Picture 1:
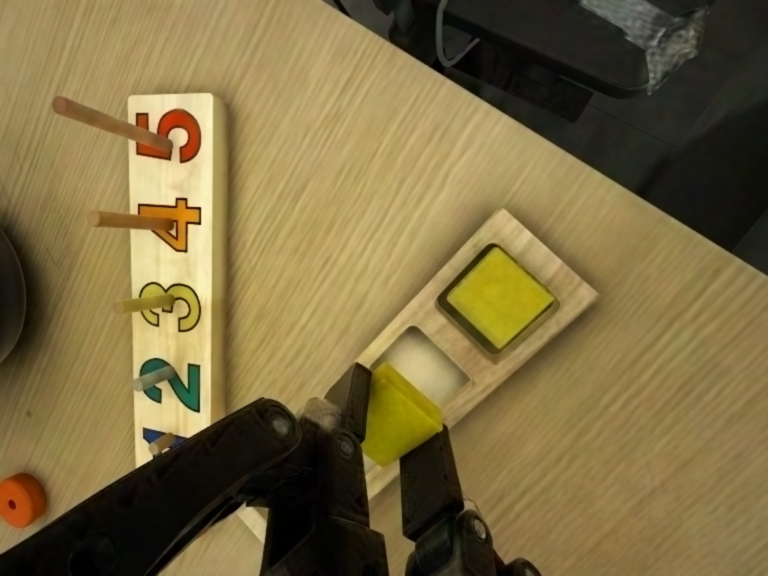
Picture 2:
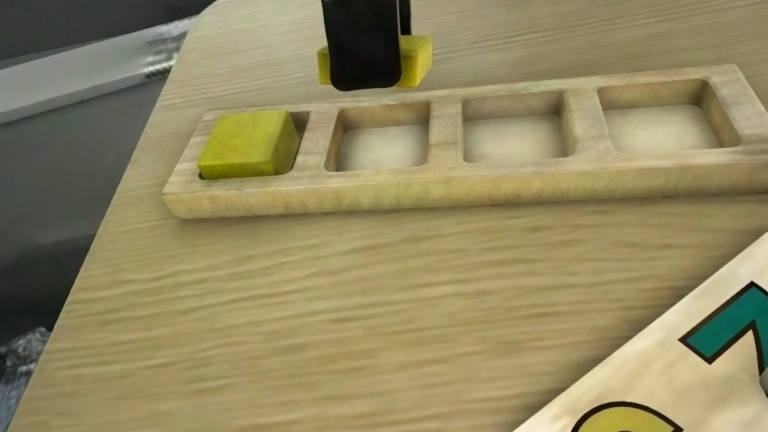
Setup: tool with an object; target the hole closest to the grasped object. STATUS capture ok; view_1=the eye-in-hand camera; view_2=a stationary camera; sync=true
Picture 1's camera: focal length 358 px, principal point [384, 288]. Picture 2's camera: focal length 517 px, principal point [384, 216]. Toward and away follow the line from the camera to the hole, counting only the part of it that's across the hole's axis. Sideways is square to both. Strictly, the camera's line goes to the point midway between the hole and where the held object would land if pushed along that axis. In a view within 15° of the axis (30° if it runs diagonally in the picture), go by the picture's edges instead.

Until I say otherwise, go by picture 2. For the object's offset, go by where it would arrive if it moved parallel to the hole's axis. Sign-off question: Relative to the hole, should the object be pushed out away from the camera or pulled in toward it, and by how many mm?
Out away from the camera, 6.0 mm
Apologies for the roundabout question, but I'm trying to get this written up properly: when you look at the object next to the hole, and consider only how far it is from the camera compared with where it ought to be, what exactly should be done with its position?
Move it farther from the camera
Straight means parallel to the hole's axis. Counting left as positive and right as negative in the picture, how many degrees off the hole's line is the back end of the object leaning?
-10°
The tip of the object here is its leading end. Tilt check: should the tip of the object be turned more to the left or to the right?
right
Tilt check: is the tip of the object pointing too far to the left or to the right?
left
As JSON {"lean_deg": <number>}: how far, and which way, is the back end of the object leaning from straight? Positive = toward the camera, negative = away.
{"lean_deg": -18}
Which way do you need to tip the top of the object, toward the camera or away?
toward
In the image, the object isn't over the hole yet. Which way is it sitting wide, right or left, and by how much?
Right, 4.1 mm
